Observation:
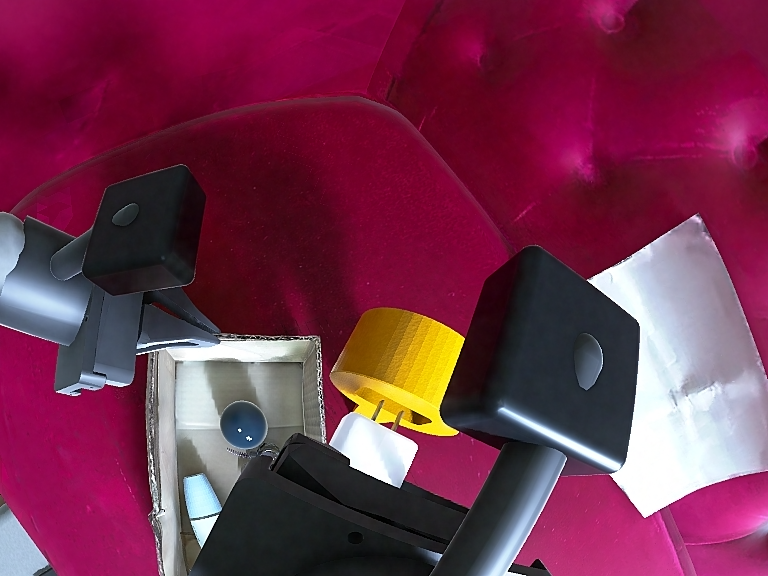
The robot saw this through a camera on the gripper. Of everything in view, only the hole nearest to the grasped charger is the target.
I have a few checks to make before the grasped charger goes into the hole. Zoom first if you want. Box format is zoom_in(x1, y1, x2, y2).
zoom_in(350, 330, 500, 480)
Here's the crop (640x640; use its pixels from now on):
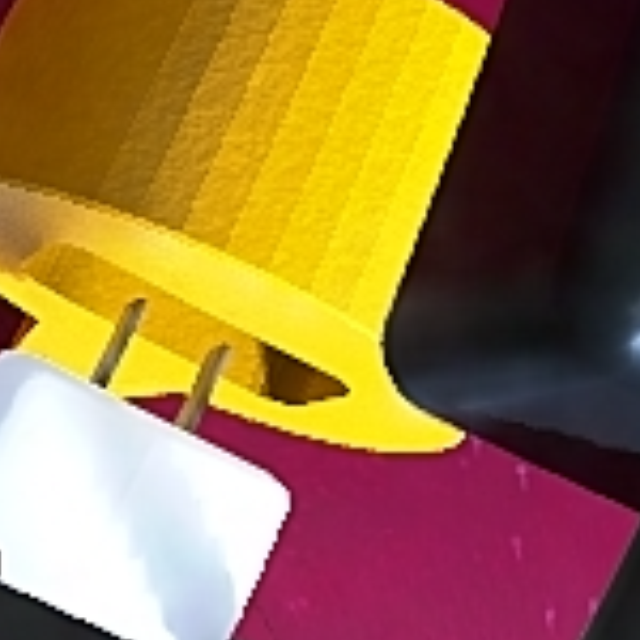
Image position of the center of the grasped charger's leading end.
x=179, y=324
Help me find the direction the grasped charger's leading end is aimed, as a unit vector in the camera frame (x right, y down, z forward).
[0.41, -0.74, 0.54]
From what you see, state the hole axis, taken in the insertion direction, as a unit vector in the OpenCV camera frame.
[0.41, -0.77, 0.49]
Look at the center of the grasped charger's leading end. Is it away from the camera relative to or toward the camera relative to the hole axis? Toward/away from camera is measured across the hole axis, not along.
toward
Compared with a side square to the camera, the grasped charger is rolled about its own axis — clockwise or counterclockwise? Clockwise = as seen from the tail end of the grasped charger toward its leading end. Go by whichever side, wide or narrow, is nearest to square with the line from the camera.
clockwise
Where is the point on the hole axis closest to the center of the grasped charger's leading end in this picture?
x=172, y=348
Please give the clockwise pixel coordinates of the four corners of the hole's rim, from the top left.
x=12, y=270, x=58, y=234, x=366, y=391, x=284, y=409
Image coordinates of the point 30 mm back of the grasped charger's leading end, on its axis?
x=81, y=530
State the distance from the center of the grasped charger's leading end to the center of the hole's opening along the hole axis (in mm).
3 mm
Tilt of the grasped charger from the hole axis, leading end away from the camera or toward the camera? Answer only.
away
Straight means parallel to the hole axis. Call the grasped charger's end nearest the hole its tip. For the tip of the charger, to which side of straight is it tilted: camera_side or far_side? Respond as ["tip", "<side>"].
["tip", "far_side"]
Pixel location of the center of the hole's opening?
x=180, y=330
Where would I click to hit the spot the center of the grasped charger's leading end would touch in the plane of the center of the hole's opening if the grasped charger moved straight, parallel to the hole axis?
x=188, y=305
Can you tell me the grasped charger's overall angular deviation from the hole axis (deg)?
3°
